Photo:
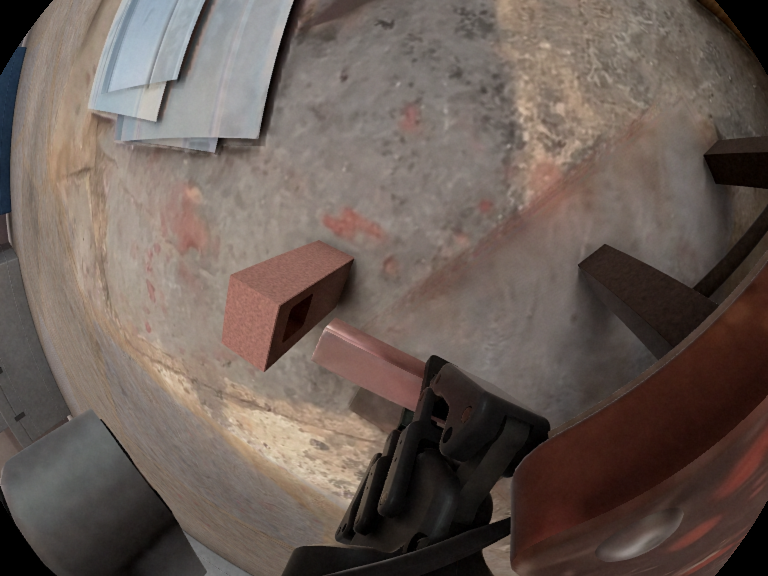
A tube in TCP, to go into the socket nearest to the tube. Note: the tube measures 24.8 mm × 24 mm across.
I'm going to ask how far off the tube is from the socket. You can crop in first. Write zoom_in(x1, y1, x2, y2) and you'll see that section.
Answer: zoom_in(230, 200, 470, 440)
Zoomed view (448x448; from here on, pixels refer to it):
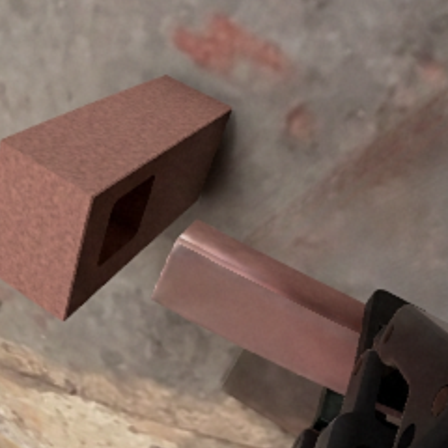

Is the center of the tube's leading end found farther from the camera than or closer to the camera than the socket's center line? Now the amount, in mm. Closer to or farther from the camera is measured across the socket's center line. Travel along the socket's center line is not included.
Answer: Farther, 4.3 mm

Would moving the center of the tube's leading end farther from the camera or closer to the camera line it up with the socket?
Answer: Closer

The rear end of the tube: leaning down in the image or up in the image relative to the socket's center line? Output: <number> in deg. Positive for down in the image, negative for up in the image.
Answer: -1

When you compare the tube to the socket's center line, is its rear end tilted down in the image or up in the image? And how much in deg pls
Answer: Up, 1°

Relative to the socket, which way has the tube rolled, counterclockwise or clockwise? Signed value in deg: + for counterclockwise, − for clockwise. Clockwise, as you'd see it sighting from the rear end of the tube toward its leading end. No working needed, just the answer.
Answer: -10

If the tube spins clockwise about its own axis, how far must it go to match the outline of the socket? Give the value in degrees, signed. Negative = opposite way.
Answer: -10

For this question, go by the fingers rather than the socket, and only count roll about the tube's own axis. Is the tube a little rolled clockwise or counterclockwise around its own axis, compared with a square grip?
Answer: Clockwise

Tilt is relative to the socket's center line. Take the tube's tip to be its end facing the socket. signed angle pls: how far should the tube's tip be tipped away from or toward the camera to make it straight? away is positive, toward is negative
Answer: +4°

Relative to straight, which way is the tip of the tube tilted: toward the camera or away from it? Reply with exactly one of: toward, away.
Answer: toward

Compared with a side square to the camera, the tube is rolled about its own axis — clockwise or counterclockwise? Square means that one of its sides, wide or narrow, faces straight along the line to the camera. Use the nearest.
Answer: Counterclockwise
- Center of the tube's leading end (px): (174, 258)
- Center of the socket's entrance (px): (126, 220)
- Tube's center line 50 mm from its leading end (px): (311, 328)
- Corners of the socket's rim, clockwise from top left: (113, 202), (157, 172), (137, 234), (95, 269)
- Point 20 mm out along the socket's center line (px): (178, 249)
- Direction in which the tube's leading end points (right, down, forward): [-0.89, -0.45, 0.03]
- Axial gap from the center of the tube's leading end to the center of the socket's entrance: 19.2 mm
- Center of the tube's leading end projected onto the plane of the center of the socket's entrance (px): (125, 230)
